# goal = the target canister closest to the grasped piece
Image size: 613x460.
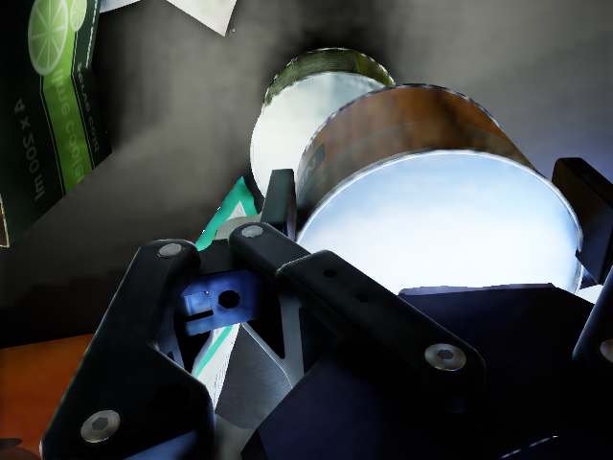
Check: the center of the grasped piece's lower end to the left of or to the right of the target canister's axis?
Right

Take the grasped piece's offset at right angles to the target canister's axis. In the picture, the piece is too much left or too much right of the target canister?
Too much right

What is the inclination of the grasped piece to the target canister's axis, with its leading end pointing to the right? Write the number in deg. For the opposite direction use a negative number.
1

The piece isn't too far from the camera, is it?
No, it isn't.

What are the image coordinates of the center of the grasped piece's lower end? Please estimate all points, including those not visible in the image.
(402, 191)

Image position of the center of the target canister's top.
(335, 158)

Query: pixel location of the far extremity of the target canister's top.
(352, 230)

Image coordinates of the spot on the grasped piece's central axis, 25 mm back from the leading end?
(412, 223)

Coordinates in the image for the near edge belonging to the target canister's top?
(315, 73)

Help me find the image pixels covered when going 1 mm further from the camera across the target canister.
1.9

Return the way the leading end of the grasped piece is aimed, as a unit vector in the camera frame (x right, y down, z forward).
[0.02, -0.52, 0.86]

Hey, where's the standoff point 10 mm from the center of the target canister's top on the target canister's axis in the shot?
(335, 166)

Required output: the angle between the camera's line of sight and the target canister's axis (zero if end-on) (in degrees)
22

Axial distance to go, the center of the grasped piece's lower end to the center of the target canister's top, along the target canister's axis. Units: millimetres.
56 mm

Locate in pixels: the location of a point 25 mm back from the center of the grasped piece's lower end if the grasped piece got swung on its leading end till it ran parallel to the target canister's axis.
(413, 221)

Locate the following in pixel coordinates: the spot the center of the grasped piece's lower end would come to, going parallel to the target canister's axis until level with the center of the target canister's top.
(385, 142)
